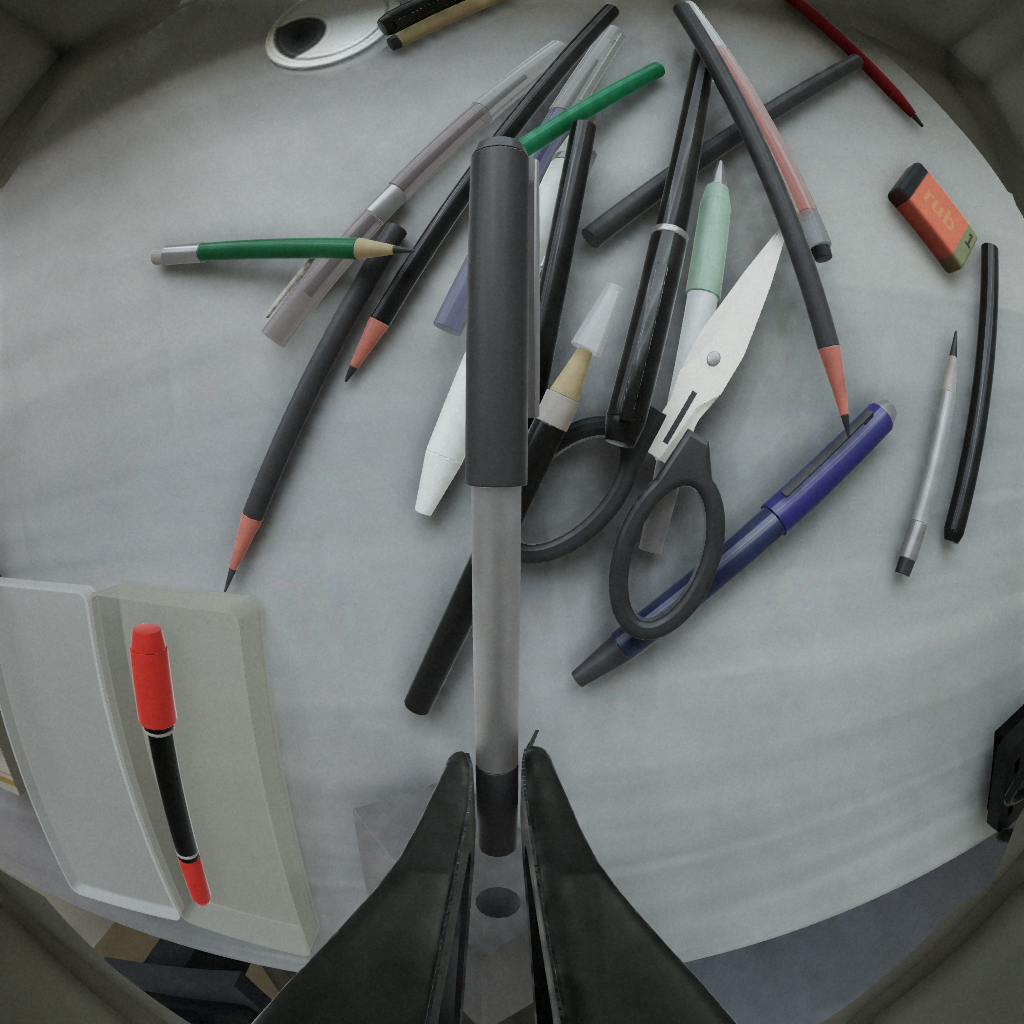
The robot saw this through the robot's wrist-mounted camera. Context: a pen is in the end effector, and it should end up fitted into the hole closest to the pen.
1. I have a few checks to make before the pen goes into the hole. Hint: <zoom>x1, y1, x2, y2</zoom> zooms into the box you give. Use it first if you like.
<zoom>360, 730, 650, 1020</zoom>
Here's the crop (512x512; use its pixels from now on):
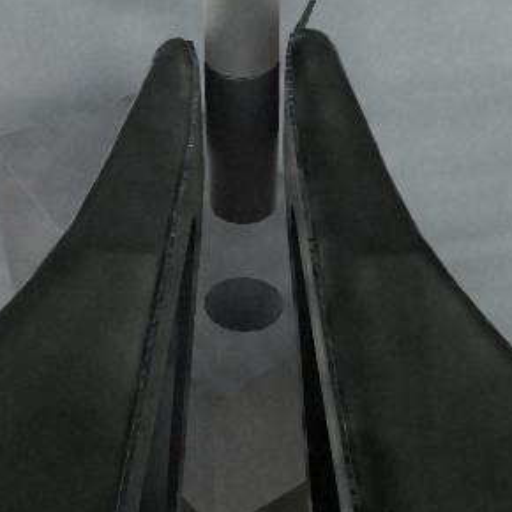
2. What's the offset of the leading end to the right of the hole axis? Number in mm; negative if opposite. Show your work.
Leading end at (243, 202), hole at (243, 303)
Gap along the axis ≈ 24.7 mm
Pushed straight in, it lands at (242, 323)
Its miss has a component of 1.6 px to the left
Scale that way ≈ 7.21 px/mm
Offset = 1.6 / 7.21 = 0.2 mm
=> -0.2
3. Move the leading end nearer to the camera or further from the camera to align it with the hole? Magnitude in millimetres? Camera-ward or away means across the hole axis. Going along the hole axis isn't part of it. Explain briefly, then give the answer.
Leading end at (243, 202), hole at (243, 303)
Gap along the axis ≈ 24.7 mm
Pushed straight in, it lands at (242, 323)
Its miss has a component of 19.5 px nearer to the camera
Scale that way ≈ 4.93 px/mm
Offset = 19.5 / 4.93 = 4.0 mm
=> 4.0 mm further
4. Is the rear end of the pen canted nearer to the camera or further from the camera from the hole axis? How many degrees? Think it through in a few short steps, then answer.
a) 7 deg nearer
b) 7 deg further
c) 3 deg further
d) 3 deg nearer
Leading end at (243, 202)
20 mm back along its center line: (242, 82)
If it were straight, that would be at (245, 76)
The difference has a component of 5.4 px nearer to the camera
At about 4.76 px/mm, that's 5.4 / 4.76 = 1.1 mm
Its rear end leans asin(1.1 / 20) = 3° that way, so its leading end points further from the camera
=> d
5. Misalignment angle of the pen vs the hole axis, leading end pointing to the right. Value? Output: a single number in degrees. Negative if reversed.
1
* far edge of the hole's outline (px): (244, 277)
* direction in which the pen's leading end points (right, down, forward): [-0.01, 0.99, 0.15]
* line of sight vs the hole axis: 42 deg
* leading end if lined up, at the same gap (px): (245, 182)
